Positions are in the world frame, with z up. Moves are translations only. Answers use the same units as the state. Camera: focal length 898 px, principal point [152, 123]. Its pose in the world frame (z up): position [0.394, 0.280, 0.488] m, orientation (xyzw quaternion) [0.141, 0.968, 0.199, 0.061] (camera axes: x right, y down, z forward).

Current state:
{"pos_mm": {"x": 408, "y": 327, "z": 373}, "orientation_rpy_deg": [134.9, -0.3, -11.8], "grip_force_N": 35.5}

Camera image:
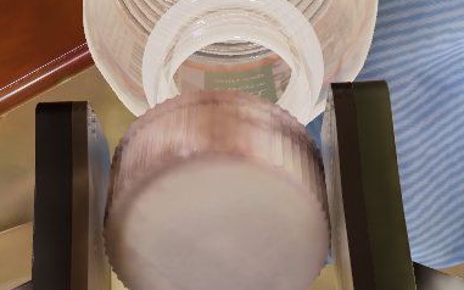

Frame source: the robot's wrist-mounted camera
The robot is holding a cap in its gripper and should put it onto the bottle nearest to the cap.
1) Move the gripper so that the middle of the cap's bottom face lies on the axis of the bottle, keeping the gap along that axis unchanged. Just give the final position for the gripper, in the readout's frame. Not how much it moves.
{"x": 405, "y": 325, "z": 373}
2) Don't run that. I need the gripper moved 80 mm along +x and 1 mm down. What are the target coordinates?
{"x": 488, "y": 327, "z": 372}
